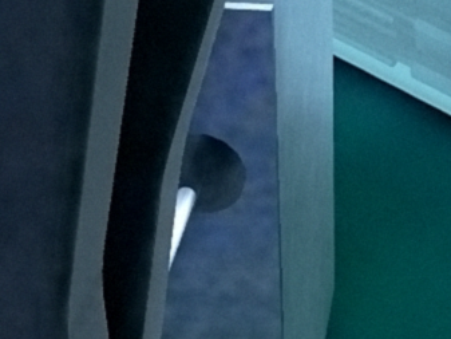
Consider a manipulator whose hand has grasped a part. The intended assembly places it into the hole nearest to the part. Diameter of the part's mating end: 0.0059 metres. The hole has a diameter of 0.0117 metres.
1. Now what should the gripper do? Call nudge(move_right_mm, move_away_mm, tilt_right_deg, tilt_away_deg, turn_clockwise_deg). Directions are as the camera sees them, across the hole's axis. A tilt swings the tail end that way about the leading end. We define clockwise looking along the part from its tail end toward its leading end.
nudge(0.7, 1.6, 1, 2, 0)
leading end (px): (187, 193)
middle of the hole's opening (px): (199, 173)
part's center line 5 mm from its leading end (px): (178, 216)
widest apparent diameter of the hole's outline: 95 px
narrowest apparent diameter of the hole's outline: 77 px
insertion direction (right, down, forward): [0.12, -0.53, 0.84]
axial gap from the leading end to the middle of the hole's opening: 0.71 cm
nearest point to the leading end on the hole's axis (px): (188, 205)
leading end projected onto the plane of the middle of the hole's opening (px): (198, 161)
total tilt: 2 degrees
